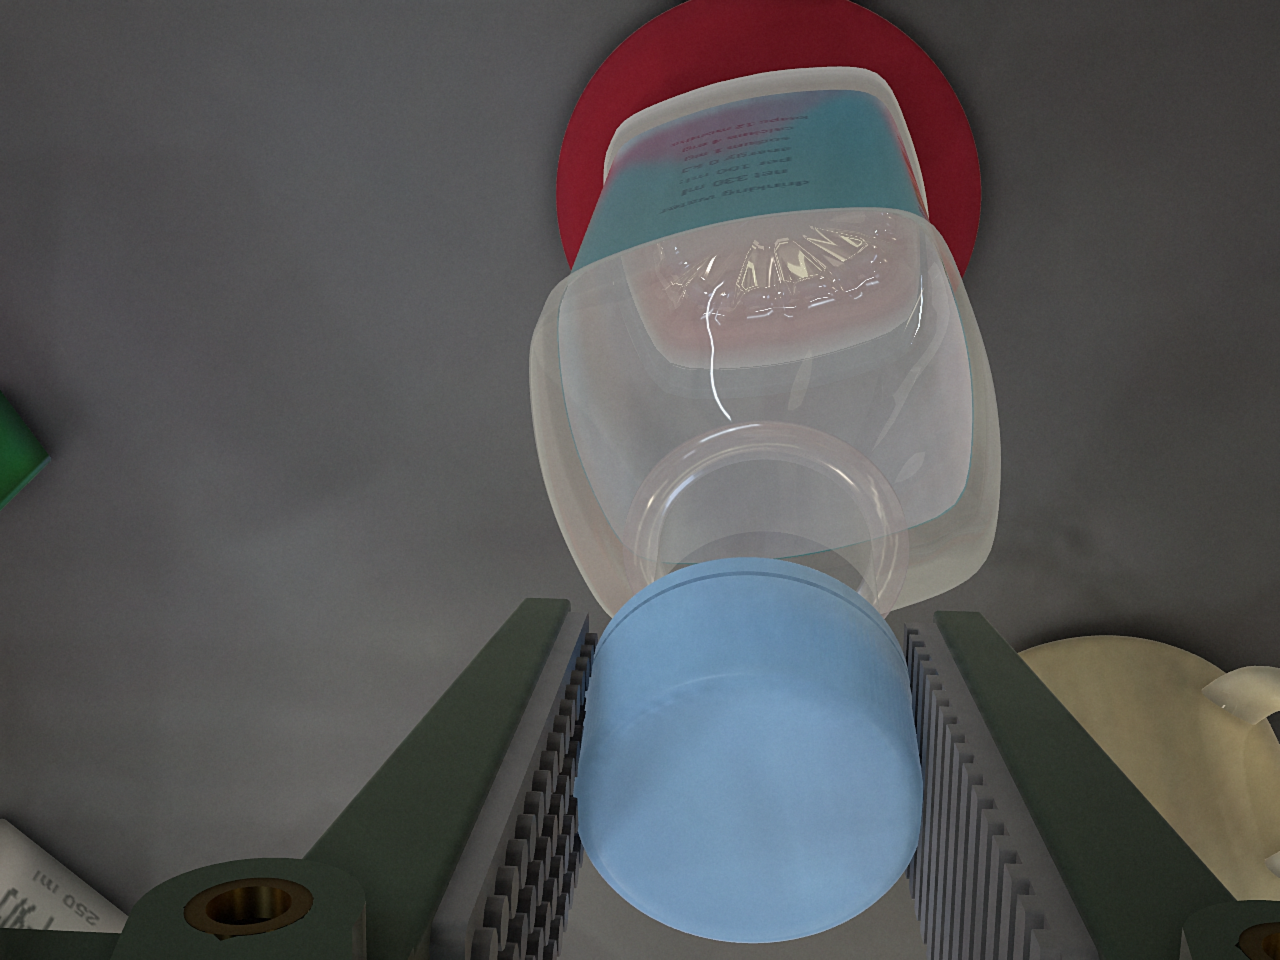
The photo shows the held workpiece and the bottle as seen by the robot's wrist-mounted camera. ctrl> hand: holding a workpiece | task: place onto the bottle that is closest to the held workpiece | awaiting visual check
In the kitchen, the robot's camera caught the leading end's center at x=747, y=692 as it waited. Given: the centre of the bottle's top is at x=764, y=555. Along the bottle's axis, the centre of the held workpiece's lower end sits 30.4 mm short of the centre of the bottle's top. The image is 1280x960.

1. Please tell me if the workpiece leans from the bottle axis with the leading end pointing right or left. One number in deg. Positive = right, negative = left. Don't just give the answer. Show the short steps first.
Leading end at x=747, y=692
10 mm back along its center line: x=747, y=756
If it were straight, that would be at x=746, y=754
The difference has a component of 1.3 px right
At about 10.86 px/mm, that's 1.3 / 10.86 = 0.1 mm
Its back end leans asin(0.1 / 10) = 1° that way, so its leading end points left
Final answer: -1
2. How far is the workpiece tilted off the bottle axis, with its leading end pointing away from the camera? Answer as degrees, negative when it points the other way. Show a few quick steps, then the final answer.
Leading end at x=747, y=692
10 mm back along its center line: x=747, y=756
If it were straight, that would be at x=746, y=754
The difference has a component of 1.9 px away from the camera
At about 8.77 px/mm, that's 1.9 / 8.77 = 0.2 mm
Its back end leans asin(0.2 / 10) = 1° that way, so its leading end points toward the camera
Final answer: -1
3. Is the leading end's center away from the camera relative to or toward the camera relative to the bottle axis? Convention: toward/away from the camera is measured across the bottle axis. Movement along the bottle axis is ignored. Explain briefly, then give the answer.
Leading end at x=747, y=692, bottle at x=764, y=555
Gap along the axis ≈ 30.4 mm
Pushed straight on, it lands at x=751, y=542
Its miss has a component of 12.5 px toward the camera
Scale that way ≈ 7.45 px/mm
Offset = 12.5 / 7.45 = 1.7 mm
Final answer: toward
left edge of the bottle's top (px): x=621, y=552
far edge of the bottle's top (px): x=762, y=675
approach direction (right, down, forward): [0.08, -0.45, 0.89]
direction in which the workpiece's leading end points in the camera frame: [0.07, -0.47, 0.88]
